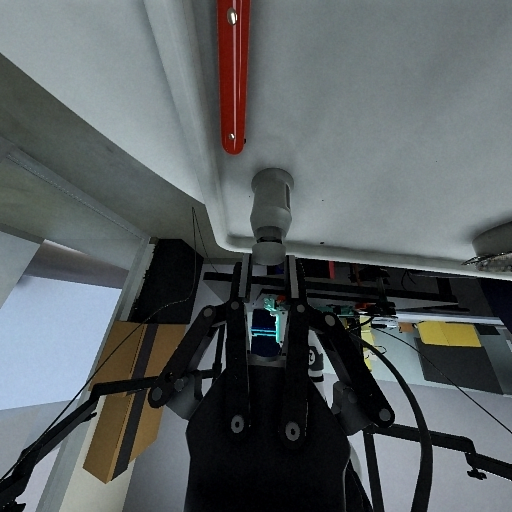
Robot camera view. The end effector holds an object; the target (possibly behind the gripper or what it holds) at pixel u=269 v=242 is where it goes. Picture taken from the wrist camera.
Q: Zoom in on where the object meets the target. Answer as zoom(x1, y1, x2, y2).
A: zoom(220, 180, 320, 280)
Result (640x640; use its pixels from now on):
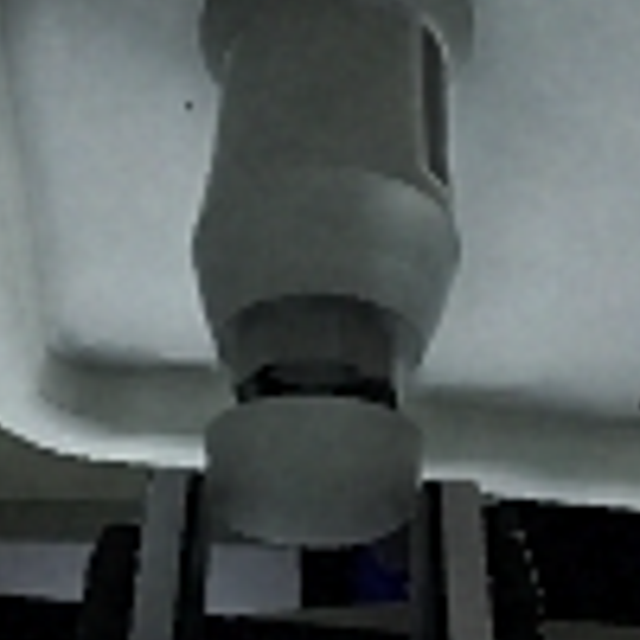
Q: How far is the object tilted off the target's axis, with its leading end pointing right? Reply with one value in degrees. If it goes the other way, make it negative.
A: -1
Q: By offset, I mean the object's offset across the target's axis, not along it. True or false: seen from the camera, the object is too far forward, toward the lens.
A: True
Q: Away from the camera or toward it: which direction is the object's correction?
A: Away from the camera.
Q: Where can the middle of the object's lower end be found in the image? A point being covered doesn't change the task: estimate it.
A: [313, 445]
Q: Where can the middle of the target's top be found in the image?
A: [317, 400]
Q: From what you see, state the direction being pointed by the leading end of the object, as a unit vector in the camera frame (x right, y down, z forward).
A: [0.06, -0.92, 0.38]
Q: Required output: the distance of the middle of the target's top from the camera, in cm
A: 14.7 cm
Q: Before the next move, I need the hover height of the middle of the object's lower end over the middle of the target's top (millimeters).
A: 8.5 mm
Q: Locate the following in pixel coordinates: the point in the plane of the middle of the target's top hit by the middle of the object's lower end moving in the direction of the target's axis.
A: [316, 389]
